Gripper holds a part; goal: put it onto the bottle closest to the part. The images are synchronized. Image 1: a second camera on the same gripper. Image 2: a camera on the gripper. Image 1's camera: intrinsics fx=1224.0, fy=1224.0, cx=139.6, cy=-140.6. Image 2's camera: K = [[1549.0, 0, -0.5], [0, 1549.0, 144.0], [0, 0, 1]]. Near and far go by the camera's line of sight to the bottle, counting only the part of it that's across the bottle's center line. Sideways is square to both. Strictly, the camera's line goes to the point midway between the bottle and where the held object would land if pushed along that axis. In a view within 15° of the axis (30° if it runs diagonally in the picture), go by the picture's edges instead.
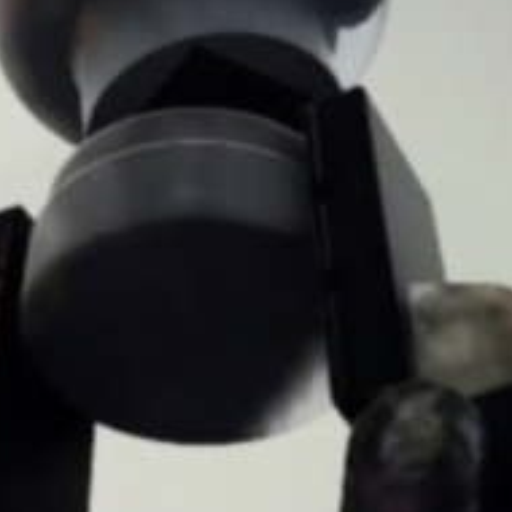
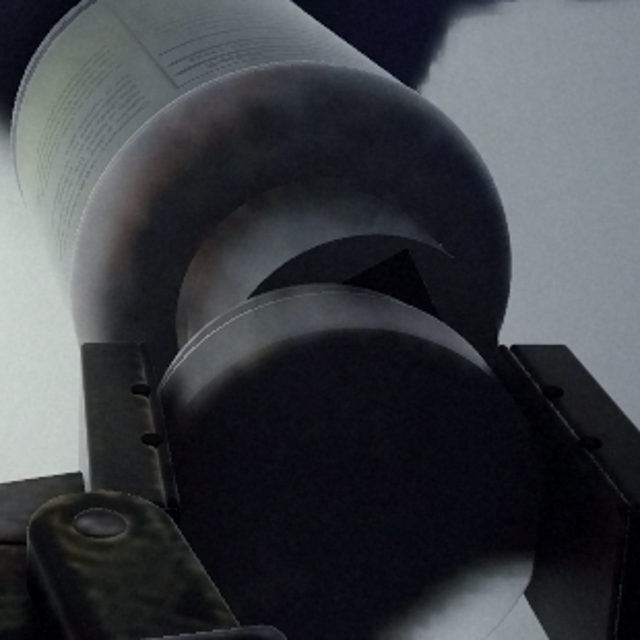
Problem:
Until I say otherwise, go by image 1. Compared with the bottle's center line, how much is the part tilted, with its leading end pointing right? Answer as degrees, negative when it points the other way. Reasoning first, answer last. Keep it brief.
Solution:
Leading end at [198, 219]
10 mm back along its center line: [198, 288]
If it were straight, that would be at [210, 287]
The difference has a component of 12.0 px left
At about 8.87 px/mm, that's 12.0 / 8.87 = 1.4 mm
Its back end leans asin(1.4 / 10) = 8° that way, so its leading end points right
Answer: 8
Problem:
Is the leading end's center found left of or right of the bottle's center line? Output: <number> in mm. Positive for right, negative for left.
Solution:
-4.2
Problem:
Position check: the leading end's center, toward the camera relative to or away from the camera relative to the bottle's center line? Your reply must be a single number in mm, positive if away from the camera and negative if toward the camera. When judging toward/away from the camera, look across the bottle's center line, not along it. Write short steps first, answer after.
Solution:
Image 1: leading end at [198, 219], bottle at [217, 135]
Image 2: leading end at [315, 443], bottle at [359, 369]
Let g be the gap along the axis, d the offset away from image 1's camera, and s the offset to the right in image 1
s ≈ -4.2 mm
In image 1 it looks 9.1 mm out along the axis: 0.71 g + 0.7 d + 0.01 s = 9.1
In image 2 it looks -8.5 mm across the axis (right is positive): -0.83 d + 0.56 s = -8.5
Solving: g = 5.6 mm, d = 7.4 mm
Answer: 7.4
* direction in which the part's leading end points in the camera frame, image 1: [0.04, -0.54, 0.84]
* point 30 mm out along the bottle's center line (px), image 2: [467, 512]
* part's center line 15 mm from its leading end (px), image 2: [343, 510]
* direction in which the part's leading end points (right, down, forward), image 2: [0.02, -0.25, 0.97]
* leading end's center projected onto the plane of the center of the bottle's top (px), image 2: [300, 419]
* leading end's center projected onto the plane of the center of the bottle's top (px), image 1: [192, 184]
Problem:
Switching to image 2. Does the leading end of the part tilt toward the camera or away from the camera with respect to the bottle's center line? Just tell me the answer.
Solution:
away
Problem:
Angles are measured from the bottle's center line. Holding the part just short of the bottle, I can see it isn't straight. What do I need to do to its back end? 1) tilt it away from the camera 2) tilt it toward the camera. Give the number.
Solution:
1
